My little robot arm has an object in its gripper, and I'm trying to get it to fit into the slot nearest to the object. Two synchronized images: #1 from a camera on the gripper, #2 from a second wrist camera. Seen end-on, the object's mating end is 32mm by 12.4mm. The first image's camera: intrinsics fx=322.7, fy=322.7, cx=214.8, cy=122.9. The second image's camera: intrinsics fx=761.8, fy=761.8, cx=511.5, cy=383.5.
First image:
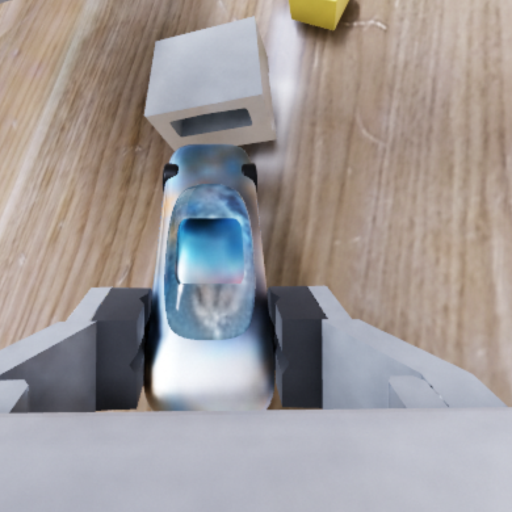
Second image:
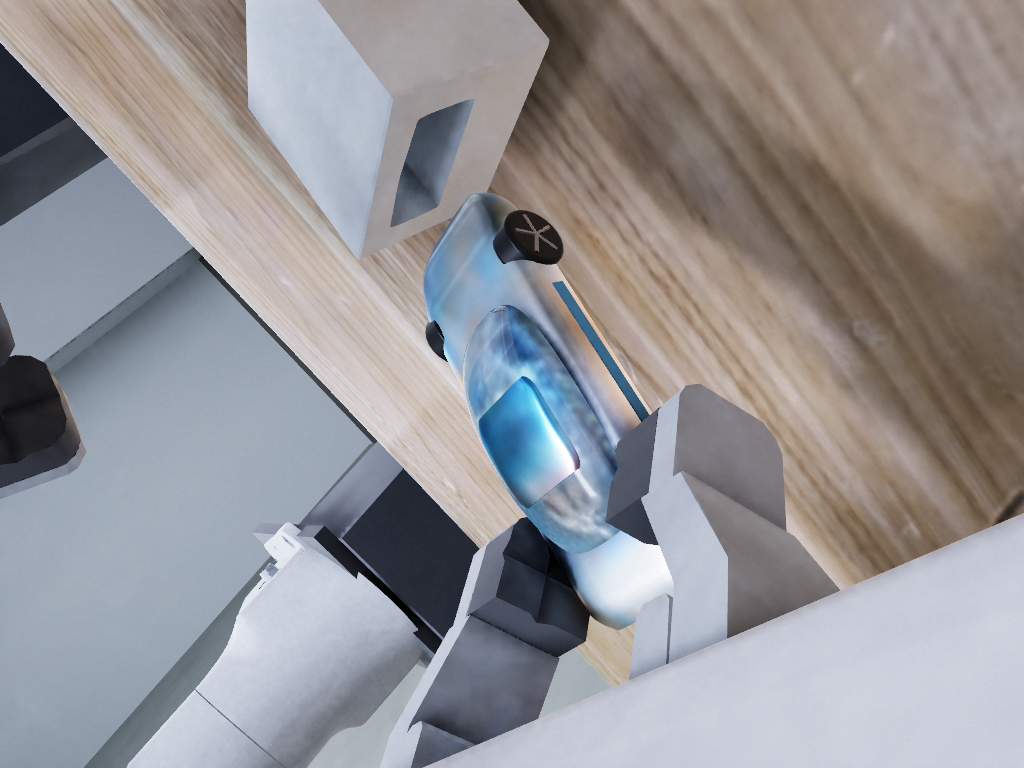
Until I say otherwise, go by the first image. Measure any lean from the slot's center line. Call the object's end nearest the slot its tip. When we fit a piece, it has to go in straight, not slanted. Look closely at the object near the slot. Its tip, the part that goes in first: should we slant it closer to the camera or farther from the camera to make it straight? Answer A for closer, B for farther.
A
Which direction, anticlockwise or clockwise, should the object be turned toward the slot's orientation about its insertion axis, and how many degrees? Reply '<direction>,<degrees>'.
anticlockwise,18
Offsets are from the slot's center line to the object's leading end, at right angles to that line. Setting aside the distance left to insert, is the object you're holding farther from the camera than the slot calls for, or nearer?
Nearer
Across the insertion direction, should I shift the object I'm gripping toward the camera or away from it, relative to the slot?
I should shift it away from the camera.
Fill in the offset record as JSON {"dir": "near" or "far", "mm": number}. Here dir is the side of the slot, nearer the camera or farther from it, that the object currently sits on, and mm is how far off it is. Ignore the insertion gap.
{"dir": "near", "mm": 4}
